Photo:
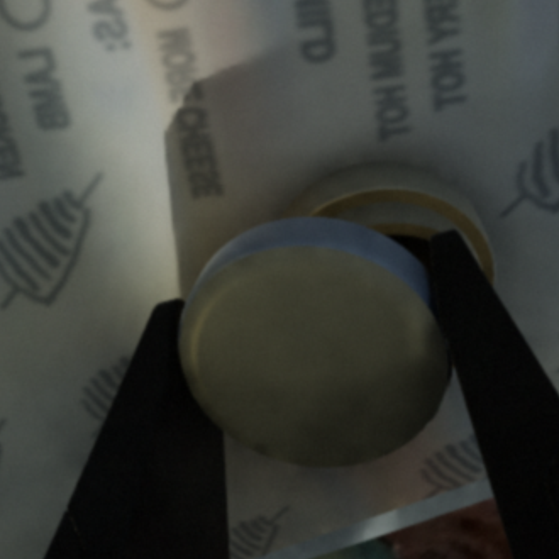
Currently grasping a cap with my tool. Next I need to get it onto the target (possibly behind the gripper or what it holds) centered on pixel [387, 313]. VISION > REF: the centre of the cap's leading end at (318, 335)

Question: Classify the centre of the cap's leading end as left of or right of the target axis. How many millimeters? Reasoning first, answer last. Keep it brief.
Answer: Leading end at (318, 335), target at (387, 313)
Gap along the axis ≈ 10.5 mm
Pushed straight on, it lands at (315, 296)
Its miss has a component of 68.6 px left
Scale that way ≈ 6.18 px/mm
Offset = 68.6 / 6.18 = 11.1 mm
So: Left, 11.1 mm

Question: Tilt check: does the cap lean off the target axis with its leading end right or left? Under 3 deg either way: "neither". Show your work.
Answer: Leading end at (318, 335)
10 mm back along its center line: (309, 374)
If it were straight, that would be at (321, 377)
The difference has a component of 11.4 px left
At about 7.17 px/mm, that's 11.4 / 7.17 = 1.6 mm
Its back end leans asin(1.6 / 10) = 9° that way, so its leading end points right
So: Right

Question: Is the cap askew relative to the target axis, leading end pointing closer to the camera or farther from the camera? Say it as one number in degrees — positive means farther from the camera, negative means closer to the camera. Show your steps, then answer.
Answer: Leading end at (318, 335)
10 mm back along its center line: (309, 374)
If it were straight, that would be at (321, 377)
The difference has a component of 4.1 px closer to the camera
At about 5.59 px/mm, that's 4.1 / 5.59 = 0.7 mm
Its back end leans asin(0.7 / 10) = 4° that way, so its leading end points farther from the camera
So: +4

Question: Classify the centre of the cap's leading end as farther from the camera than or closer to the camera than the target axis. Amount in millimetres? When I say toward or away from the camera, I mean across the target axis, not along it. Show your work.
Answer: Leading end at (318, 335), target at (387, 313)
Gap along the axis ≈ 10.5 mm
Pushed straight on, it lands at (315, 296)
Its miss has a component of 27.8 px closer to the camera
Scale that way ≈ 5.08 px/mm
Offset = 27.8 / 5.08 = 5.5 mm
So: Closer, 5.5 mm

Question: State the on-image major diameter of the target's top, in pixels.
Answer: 207 px

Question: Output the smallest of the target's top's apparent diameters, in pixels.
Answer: 167 px
